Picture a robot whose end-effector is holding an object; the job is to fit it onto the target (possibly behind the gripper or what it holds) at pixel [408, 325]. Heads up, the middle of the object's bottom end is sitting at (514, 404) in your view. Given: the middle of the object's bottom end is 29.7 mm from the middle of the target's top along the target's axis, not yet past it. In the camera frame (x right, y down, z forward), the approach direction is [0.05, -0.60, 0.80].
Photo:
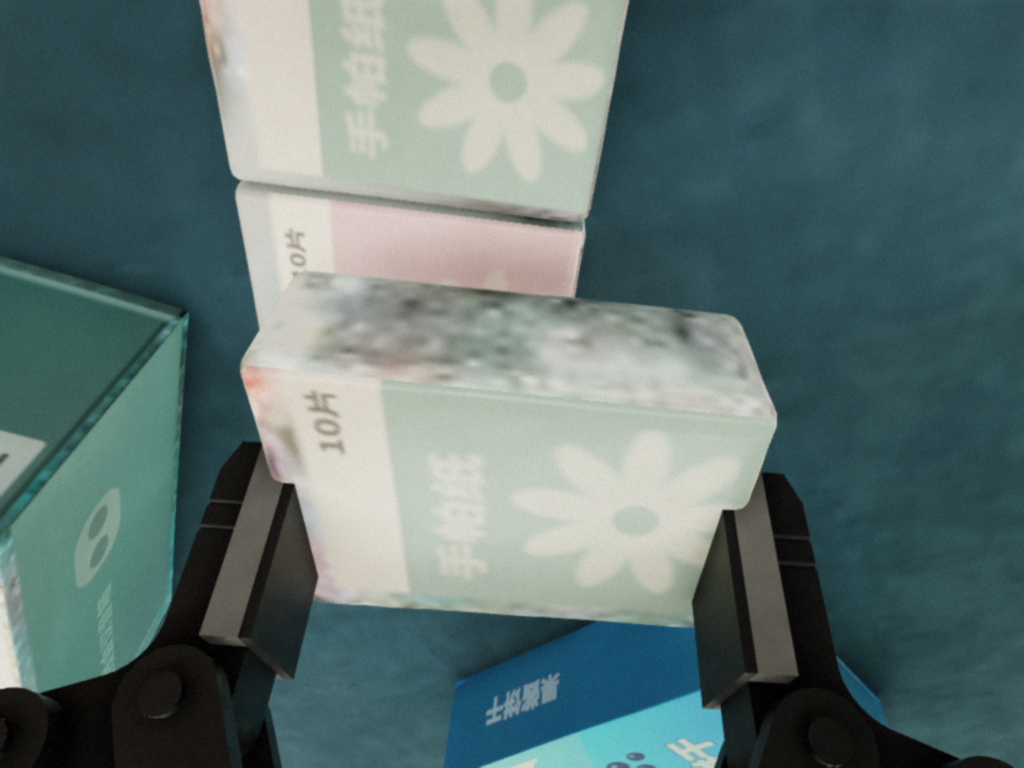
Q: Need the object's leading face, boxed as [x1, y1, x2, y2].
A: [301, 269, 726, 508]
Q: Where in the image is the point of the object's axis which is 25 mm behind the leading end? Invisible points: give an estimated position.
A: (506, 509)
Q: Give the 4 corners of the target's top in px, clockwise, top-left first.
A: (233, 191), (583, 231), (548, 433), (266, 402)
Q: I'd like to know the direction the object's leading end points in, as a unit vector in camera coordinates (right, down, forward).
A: [0.06, -0.62, 0.78]
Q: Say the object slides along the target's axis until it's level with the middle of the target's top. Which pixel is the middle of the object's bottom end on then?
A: (521, 319)
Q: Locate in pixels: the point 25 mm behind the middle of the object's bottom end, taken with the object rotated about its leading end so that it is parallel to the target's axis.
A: (506, 506)
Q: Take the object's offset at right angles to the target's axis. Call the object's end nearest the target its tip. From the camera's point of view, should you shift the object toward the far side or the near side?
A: The far side
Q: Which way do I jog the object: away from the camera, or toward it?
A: away
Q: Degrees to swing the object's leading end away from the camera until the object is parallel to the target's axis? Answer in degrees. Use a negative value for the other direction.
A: 1
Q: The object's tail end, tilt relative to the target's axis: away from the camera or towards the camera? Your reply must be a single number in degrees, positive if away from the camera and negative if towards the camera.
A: 1
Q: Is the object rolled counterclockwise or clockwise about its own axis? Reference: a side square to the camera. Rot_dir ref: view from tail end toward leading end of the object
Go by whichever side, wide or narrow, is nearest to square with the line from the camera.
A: counterclockwise
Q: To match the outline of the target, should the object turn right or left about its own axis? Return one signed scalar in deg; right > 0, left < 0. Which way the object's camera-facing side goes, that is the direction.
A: 4
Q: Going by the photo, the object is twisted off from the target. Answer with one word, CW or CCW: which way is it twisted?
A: CCW
